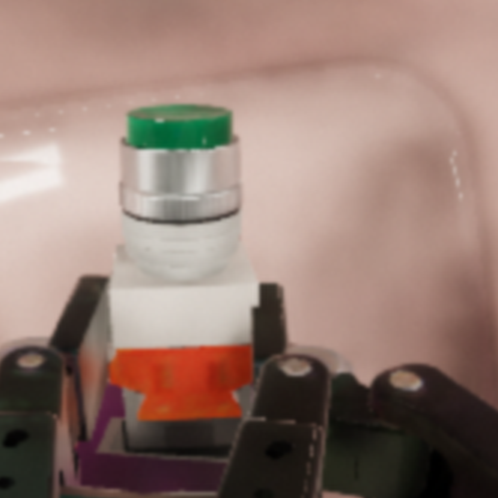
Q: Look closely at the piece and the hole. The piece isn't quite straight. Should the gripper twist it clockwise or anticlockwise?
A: clockwise
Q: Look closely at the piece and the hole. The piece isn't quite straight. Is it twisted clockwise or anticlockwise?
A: anticlockwise
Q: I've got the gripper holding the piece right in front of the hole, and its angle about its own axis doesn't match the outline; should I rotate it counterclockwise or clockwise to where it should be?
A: Rotate it 10° clockwise.
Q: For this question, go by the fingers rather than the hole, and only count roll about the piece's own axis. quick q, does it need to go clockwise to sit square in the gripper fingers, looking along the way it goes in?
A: yes
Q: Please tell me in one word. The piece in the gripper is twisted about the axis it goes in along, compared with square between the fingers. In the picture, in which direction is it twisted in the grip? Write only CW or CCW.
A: CCW
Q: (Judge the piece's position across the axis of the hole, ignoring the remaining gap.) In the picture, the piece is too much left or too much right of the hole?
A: Too much right
